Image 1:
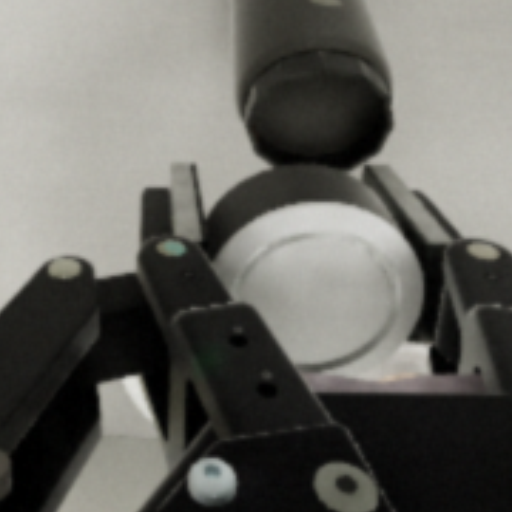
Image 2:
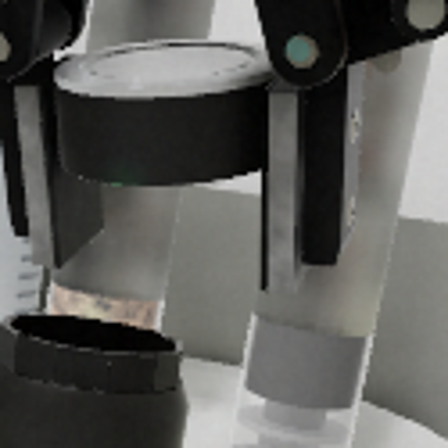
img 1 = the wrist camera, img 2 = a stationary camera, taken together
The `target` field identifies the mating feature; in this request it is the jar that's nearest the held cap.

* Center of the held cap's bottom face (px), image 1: [294, 251]
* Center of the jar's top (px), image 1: [319, 126]
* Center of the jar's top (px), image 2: [92, 333]
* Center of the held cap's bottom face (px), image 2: [172, 153]
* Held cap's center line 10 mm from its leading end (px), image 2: [170, 99]
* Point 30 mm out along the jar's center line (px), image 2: [115, 174]
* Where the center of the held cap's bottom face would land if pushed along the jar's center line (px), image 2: [143, 338]
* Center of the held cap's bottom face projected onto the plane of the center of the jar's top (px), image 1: [281, 140]

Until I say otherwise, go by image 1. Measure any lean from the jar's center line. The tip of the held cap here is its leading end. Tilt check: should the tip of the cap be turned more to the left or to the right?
right

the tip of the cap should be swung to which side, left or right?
right

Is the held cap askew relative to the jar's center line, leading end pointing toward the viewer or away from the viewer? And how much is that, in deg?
15 degrees away

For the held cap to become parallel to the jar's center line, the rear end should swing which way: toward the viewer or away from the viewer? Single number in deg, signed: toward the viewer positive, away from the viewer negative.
-15

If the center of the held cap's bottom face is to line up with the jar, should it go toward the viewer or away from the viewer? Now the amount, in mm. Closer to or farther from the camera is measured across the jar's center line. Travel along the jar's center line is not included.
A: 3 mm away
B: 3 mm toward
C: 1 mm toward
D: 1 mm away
B

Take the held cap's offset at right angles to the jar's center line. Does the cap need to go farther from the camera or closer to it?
Closer to the camera, by 3 mm.
